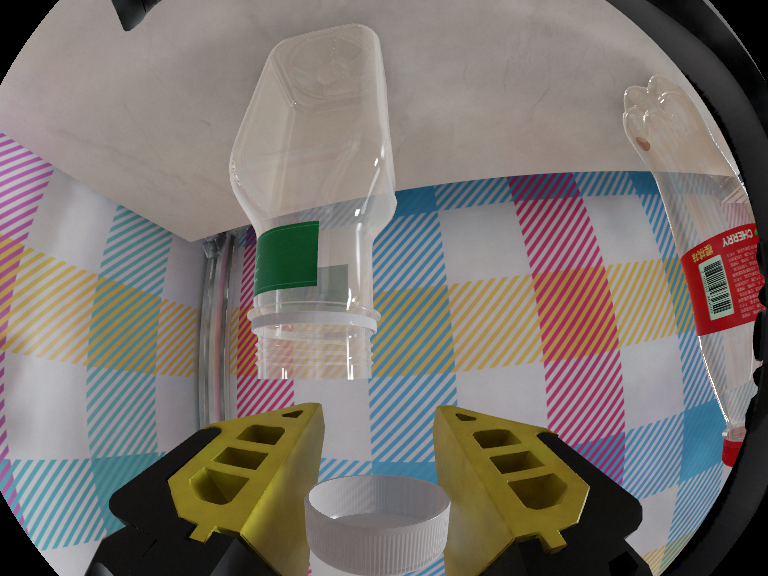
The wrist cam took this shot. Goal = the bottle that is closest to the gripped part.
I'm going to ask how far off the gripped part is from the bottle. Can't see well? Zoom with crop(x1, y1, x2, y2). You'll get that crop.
crop(200, 116, 660, 576)
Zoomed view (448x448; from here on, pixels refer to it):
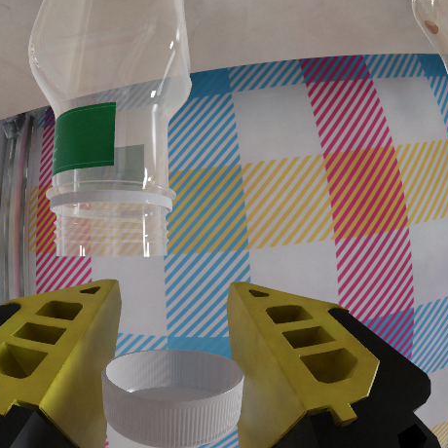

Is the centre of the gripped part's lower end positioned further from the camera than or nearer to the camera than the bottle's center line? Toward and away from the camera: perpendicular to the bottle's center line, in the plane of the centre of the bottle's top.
nearer

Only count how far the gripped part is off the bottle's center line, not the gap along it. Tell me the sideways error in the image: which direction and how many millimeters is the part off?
Right, 16.4 mm

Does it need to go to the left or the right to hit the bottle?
left

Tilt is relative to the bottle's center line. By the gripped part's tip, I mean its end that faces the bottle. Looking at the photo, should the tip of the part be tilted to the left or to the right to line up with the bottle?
To the left.

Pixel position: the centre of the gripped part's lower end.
[172, 370]

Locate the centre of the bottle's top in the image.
[111, 256]

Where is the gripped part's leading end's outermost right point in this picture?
[240, 365]

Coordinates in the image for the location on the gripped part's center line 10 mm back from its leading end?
[172, 398]

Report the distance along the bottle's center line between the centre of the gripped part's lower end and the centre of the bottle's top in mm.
34.4 mm

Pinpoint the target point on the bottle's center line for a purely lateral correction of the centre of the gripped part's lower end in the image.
[117, 357]

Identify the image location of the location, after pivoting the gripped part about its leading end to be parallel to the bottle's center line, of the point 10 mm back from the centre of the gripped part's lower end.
[174, 398]
